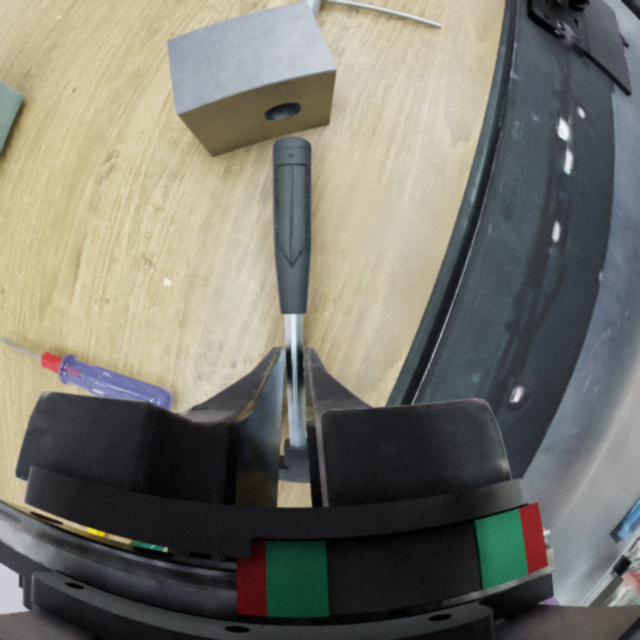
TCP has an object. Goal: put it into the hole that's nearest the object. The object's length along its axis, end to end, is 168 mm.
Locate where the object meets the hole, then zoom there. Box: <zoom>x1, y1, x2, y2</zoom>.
<zoom>190, 70, 440, 320</zoom>
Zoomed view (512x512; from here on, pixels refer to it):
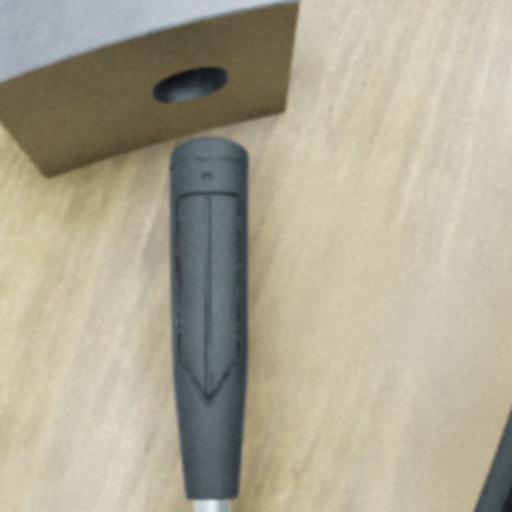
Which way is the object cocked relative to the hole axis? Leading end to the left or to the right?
Right
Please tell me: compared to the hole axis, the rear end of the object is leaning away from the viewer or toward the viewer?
Toward
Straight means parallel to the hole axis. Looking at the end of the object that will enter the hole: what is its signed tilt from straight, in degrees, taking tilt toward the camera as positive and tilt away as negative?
-2°
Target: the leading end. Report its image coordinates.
(209, 147)
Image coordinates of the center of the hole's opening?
(190, 85)
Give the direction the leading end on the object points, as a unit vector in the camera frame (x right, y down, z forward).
[-0.01, -1.00, -0.10]
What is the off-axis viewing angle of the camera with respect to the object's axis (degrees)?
64
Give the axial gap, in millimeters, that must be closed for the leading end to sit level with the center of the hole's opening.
19.8 mm
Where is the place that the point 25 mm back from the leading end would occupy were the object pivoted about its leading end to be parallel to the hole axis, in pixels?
(236, 241)
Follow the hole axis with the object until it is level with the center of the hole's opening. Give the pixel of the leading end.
(189, 81)
